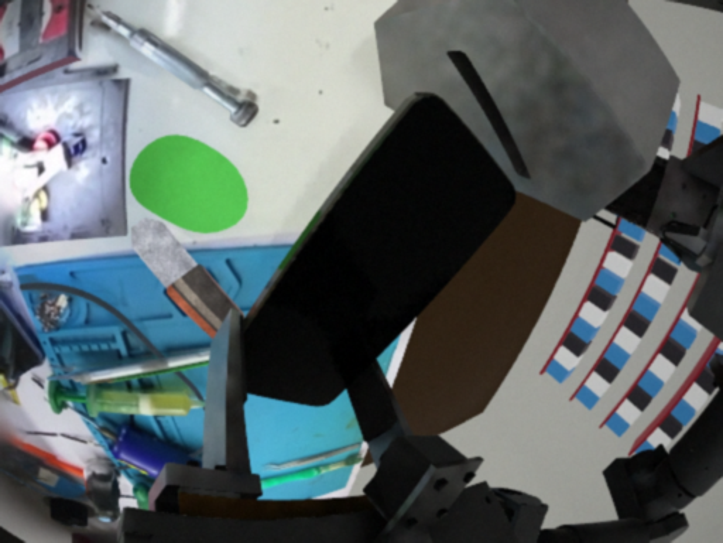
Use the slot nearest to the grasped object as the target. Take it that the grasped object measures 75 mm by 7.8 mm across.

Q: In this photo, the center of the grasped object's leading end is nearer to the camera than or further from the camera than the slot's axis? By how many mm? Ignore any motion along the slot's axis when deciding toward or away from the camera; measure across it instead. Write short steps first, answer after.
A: Leading end at (481, 145), slot at (497, 122)
Gap along the axis ≈ 13.7 mm
Pushed straight in, it lands at (497, 123)
Its miss has a component of 0.0 px nearer to the camera
Scale that way ≈ 1.09 px/mm
Offset = 0.0 / 1.09 = 0.0 mm
Answer: 0.0 mm
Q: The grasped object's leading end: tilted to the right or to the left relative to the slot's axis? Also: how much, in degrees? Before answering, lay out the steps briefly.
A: Leading end at (481, 145)
50 mm back along its center line: (406, 236)
If it were straight, that would be at (409, 239)
The difference has a component of 4.6 px to the left
At about 2.47 px/mm, that's 4.6 / 2.47 = 1.9 mm
Its back end leans asin(1.9 / 50) = 2° that way, so its leading end points to the right
Answer: 2 deg right
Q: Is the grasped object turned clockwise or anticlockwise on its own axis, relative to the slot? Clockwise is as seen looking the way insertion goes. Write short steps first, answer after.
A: Across its leading end, its midline runs from (431, 89) to (514, 189)
Matched to the slot, that would run from (436, 90) to (511, 186)
So it's rolled about 5° anticlockwise
Answer: anticlockwise
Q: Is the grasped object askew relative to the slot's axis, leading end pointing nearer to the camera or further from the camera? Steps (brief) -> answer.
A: If it were straight, the grasped object would be seen about 66° from end-on
It's seen about 75° from end-on
Its back end leans 75 - 66 = 9° further from the camera, so its leading end points nearer to the camera
Answer: nearer
